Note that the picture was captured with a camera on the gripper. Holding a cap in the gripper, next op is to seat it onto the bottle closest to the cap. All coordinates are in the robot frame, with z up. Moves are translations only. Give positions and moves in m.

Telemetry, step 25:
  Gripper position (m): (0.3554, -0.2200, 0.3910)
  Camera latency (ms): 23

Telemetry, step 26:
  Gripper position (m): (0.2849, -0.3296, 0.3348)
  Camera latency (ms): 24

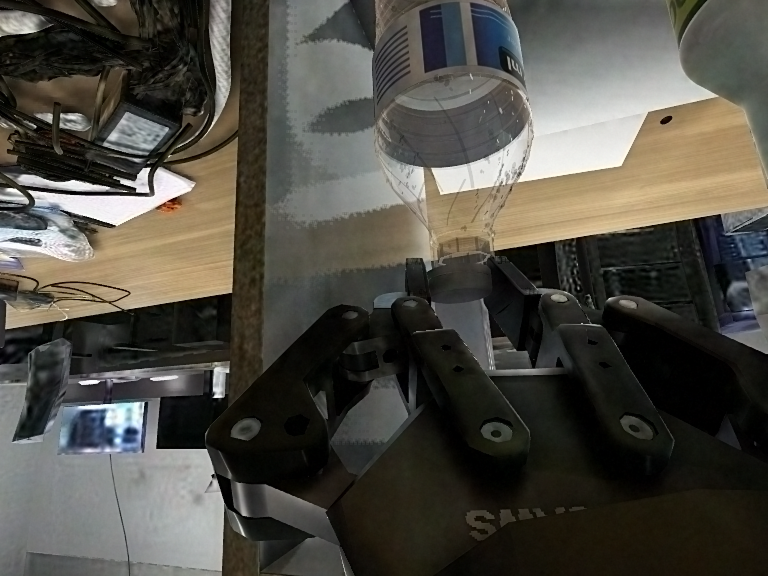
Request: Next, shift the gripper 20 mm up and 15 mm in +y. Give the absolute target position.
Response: (0.2849, -0.3146, 0.3548)
